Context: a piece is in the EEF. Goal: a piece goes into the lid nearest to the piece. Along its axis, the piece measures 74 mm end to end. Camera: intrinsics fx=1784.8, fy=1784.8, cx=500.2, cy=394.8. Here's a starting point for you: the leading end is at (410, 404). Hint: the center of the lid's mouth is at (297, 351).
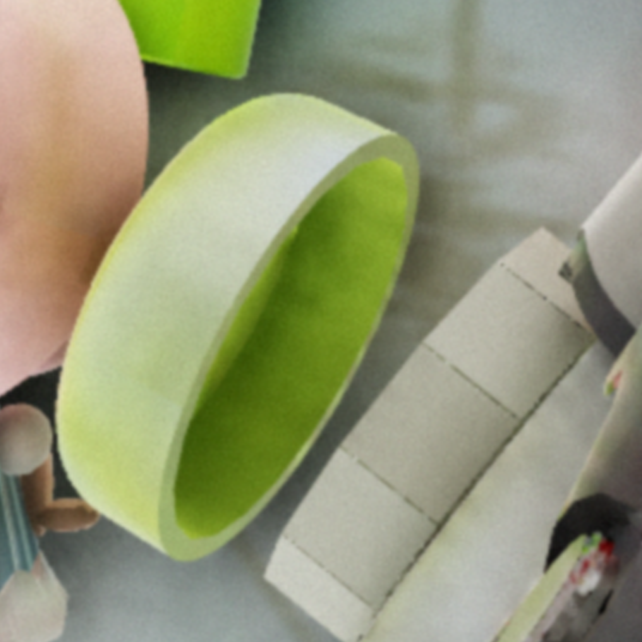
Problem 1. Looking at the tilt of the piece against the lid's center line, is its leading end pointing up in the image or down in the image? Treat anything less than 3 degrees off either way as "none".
Up
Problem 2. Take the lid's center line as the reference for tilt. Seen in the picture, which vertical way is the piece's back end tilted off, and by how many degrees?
Down, 10°
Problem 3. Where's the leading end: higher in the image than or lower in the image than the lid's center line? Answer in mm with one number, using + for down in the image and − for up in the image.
-1
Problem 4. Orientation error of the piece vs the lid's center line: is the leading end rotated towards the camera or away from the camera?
Towards
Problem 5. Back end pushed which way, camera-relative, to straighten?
Toward the camera.
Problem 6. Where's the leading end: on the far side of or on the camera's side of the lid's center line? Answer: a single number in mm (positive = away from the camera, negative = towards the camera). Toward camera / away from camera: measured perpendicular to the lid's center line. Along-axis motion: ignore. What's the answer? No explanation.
-11
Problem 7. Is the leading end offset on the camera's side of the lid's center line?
Yes
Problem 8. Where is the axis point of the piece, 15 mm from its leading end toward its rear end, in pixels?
(550, 517)
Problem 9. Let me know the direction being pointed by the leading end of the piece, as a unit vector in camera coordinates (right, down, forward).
[-0.78, -0.62, 0.08]
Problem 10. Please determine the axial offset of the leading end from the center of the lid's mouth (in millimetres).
14 mm
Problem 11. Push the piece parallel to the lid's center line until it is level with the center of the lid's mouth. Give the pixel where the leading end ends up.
(267, 327)
